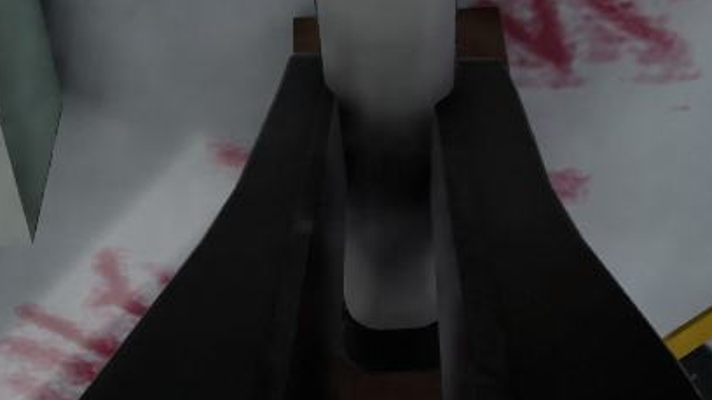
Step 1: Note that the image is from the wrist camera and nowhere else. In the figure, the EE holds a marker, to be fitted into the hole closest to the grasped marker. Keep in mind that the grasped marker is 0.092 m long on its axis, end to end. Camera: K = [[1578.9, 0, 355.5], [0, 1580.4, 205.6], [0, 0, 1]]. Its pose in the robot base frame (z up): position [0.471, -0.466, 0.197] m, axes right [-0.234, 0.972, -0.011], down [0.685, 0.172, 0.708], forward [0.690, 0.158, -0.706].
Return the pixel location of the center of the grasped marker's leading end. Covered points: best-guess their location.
(397, 298)
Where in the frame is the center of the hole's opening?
(400, 336)
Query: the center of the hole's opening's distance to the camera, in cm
19.6 cm
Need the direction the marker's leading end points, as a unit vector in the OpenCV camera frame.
[0.04, 0.54, 0.84]
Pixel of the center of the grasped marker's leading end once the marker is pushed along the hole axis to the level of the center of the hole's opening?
(397, 304)
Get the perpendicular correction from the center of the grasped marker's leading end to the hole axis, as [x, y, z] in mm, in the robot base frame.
[-0.1, 0.3, 5.3]
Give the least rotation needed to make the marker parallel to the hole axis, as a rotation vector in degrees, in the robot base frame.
[3, -12, 0]
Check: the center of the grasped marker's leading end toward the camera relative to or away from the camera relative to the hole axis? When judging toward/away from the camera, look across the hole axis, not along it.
away
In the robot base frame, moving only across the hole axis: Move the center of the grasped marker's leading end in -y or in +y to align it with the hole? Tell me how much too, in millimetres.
+y, 0.3 mm
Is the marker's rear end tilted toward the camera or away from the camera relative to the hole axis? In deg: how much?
toward, 12°
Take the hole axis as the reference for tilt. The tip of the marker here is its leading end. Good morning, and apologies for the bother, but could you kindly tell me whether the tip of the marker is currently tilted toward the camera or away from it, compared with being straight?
Away
